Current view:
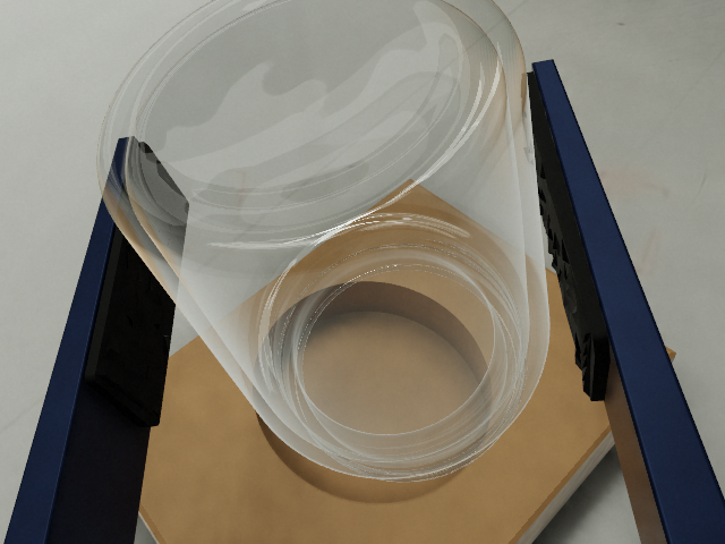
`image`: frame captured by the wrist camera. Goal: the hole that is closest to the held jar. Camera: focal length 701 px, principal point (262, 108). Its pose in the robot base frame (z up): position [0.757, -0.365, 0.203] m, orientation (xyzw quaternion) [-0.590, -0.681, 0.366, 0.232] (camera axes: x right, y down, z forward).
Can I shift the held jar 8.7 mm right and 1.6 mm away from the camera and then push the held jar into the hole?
No. That move goes the wrong way. Tilt the held jar's rear end 11 degrees right and 5 degrees away from the camera, pivoting on its bottom. Move the held jar 8.7 mm left and 1.6 mm away from the camera. Then guide it straight in.

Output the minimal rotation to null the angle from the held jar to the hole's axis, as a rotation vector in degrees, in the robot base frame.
[-10, -5, 0]

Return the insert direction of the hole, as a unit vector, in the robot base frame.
[0.00, 0.00, -1.00]
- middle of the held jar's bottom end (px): (401, 360)
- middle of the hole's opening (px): (369, 378)
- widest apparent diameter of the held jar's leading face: 233 px
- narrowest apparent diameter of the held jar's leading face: 221 px
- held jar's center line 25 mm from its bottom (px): (382, 311)
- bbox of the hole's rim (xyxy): [253, 281, 491, 503]
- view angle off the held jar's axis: 28 degrees
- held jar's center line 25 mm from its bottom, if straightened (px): (402, 303)
